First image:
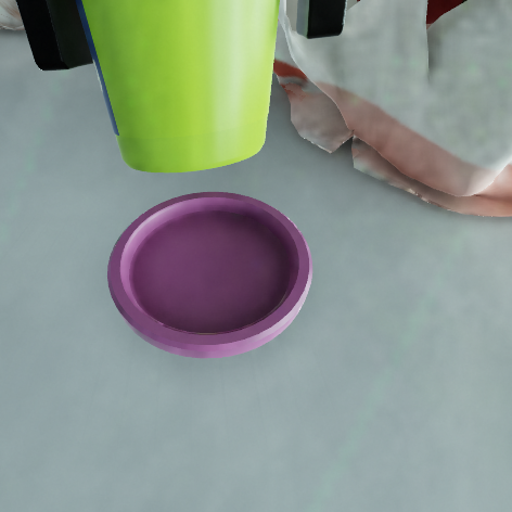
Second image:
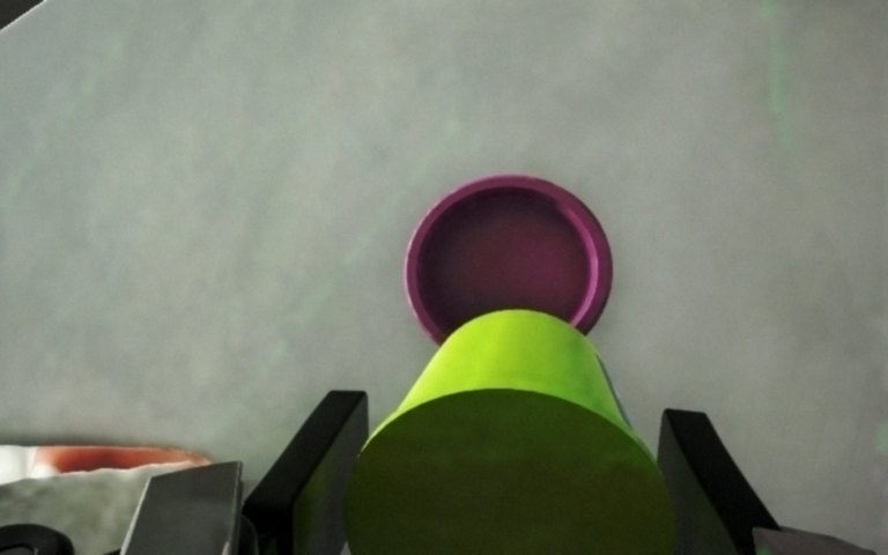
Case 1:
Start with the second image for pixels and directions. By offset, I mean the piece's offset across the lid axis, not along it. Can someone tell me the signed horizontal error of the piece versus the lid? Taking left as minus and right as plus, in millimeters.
+3.7 mm

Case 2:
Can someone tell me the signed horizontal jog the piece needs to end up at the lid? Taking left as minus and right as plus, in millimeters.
-3.7 mm

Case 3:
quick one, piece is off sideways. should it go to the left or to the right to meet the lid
to the left

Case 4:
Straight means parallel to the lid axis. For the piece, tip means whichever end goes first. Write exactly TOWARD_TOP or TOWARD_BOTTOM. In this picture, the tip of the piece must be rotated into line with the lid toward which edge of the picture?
TOWARD_BOTTOM

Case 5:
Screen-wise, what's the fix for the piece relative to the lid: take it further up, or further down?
Take it further up on the screen.

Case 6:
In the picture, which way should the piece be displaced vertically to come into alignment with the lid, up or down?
Up

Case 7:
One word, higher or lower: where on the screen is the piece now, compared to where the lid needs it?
lower

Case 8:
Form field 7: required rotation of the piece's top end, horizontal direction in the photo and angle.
Left, 4°
